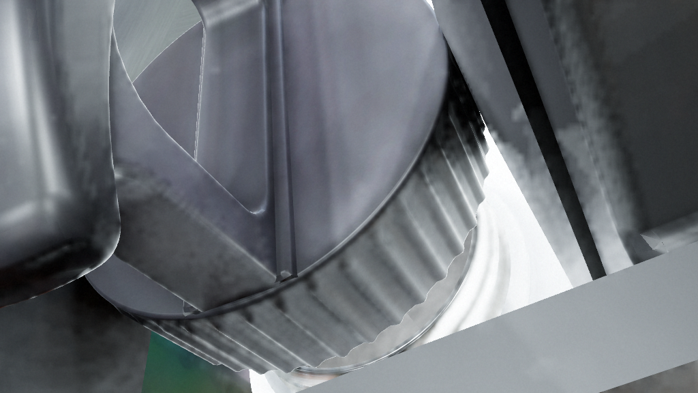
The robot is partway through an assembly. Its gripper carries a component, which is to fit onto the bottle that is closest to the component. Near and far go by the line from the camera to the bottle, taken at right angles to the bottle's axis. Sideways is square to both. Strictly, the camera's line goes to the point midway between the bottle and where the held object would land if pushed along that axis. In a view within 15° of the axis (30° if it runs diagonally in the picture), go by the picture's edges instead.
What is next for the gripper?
Shift the component 3.7 mm to the far side. Then guide it straight on.

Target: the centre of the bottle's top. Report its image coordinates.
[347, 244]

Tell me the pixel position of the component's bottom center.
[307, 194]

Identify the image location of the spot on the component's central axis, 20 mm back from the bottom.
[248, 126]

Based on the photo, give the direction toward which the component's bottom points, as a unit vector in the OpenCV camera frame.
[0.43, 0.54, 0.72]

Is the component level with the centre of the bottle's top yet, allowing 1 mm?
No

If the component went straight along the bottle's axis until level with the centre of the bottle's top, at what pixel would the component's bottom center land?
[357, 253]

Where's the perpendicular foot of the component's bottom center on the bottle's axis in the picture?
[298, 184]
